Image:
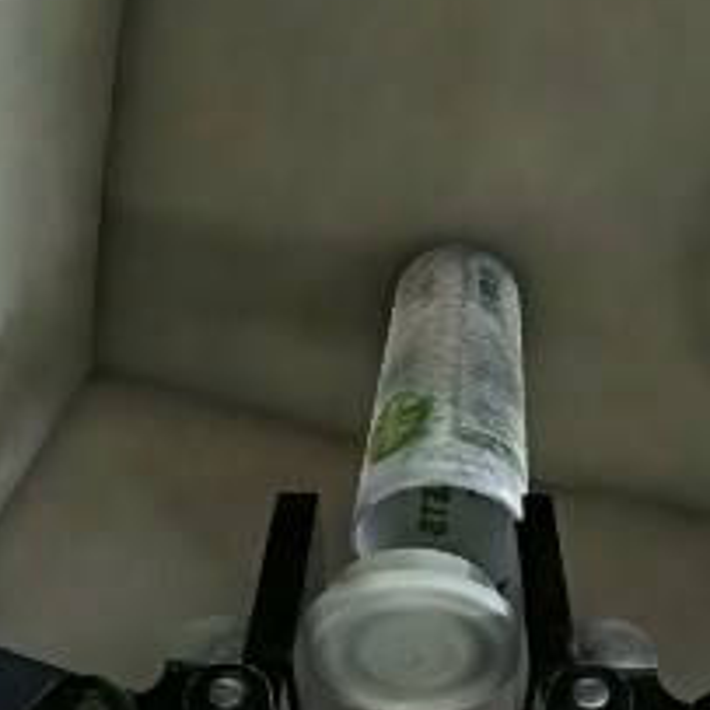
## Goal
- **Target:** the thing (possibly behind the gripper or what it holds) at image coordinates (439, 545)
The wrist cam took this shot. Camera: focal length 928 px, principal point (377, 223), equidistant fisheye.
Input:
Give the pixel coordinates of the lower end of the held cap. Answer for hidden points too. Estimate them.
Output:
(412, 606)
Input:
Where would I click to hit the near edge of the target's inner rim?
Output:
(445, 483)
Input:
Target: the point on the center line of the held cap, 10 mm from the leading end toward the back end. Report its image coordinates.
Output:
(410, 654)
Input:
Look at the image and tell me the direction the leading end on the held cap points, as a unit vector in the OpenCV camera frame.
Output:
[0.05, -0.44, 0.90]
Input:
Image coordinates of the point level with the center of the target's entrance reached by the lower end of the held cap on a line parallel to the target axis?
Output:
(416, 561)
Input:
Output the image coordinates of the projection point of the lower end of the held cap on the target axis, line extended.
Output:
(435, 590)
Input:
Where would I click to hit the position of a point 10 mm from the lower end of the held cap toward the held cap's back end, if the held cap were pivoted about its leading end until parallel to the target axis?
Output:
(406, 653)
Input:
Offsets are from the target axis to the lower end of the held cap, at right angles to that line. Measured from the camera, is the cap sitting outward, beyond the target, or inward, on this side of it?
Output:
Outward
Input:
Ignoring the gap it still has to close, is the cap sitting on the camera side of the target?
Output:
No
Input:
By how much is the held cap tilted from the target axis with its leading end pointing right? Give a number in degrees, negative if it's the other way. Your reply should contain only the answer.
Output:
-4
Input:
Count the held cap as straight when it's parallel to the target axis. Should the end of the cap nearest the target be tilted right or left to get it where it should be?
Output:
right
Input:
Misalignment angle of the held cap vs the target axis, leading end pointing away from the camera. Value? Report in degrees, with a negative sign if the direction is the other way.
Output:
0
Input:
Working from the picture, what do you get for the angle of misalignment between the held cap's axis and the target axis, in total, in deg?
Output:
4 degrees
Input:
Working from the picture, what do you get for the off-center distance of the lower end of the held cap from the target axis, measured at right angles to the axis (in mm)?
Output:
5.5 mm
